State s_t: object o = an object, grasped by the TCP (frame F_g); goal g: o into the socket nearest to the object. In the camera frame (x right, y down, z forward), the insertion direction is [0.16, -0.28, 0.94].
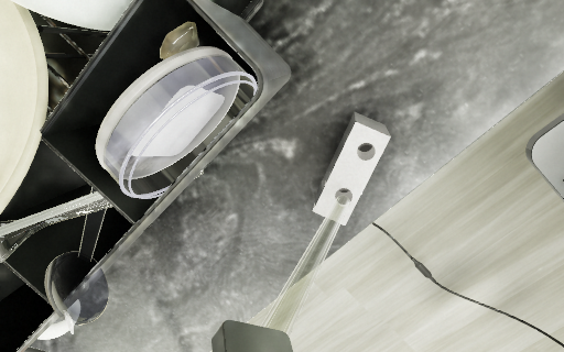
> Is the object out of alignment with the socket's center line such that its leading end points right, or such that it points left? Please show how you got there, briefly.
Leading end at [343, 201]
50 mm back along its center line: [330, 225]
If it were straight, that would be at [341, 231]
The difference has a component of 11.3 px left
At about 1.76 px/mm, that's 11.3 / 1.76 = 6.4 mm
Its tail end leans asin(6.4 / 50) = 7° that way, so its leading end points right
Answer: right
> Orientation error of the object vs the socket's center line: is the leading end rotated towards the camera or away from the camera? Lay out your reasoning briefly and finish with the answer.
Leading end at [343, 201]
50 mm back along its center line: [330, 225]
If it were straight, that would be at [341, 231]
The difference has a component of 5.7 px towards the camera
At about 1.6 px/mm, that's 5.7 / 1.6 = 3.6 mm
Its tail end leans asin(3.6 / 50) = 4° that way, so its leading end points away from the camera
Answer: away
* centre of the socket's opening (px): [343, 196]
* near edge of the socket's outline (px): [344, 188]
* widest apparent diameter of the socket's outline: 18 px
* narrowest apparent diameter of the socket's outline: 16 px
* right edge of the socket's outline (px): [352, 196]
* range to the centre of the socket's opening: 27.9 cm
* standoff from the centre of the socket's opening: 5.6 mm
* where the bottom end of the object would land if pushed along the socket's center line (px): [343, 198]
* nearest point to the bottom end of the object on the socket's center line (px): [343, 199]
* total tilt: 8°
